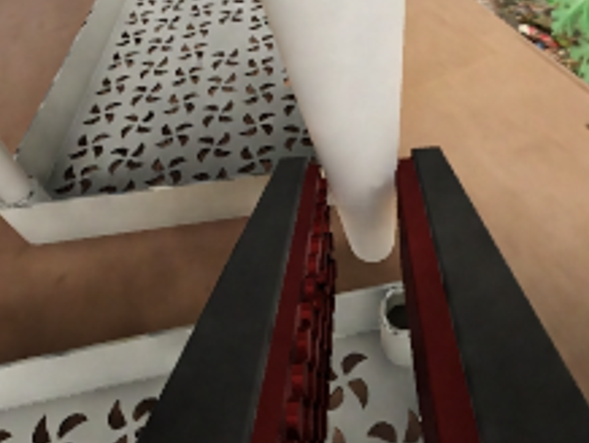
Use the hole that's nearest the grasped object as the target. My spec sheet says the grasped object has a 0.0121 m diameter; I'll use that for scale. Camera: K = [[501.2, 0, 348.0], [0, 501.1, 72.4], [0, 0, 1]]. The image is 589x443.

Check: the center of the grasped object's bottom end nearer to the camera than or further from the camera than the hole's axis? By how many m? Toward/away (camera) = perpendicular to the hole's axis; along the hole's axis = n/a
Further, 0.0006 m
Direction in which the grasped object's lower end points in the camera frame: [0.07, 0.48, 0.87]
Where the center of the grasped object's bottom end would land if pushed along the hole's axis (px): (377, 308)
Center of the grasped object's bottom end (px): (371, 238)
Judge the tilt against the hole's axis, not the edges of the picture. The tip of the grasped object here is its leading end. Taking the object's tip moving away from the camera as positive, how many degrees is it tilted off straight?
21°
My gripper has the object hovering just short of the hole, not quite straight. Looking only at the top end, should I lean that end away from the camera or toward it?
Away from the camera.
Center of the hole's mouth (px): (404, 310)
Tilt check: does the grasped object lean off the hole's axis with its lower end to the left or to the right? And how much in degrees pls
0 degrees
